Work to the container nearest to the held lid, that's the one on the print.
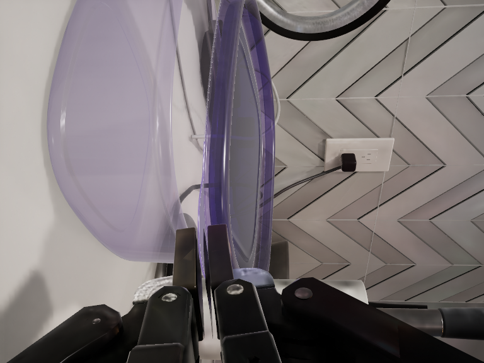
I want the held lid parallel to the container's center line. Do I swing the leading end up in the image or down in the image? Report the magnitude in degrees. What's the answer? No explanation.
Up, 0.1°
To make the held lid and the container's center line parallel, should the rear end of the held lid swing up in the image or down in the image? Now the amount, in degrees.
Down, 0.1°
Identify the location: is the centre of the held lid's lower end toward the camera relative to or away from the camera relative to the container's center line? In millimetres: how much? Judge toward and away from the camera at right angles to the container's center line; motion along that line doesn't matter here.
Unclear from this view: probably between 1.0 mm toward and 15.0 mm away. A closer look or another angle would help.
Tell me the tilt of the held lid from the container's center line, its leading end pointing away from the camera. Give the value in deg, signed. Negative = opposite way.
+5.2
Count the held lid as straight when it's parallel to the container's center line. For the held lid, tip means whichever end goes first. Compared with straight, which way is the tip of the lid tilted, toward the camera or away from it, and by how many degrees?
Away from the camera, 5.2°
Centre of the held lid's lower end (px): (242,155)
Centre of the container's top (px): (209,121)
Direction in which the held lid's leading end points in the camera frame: [-0.98, 0.00, 0.18]
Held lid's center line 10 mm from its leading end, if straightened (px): (259,155)
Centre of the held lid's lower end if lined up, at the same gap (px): (241,120)
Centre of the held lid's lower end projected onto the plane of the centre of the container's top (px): (210,155)
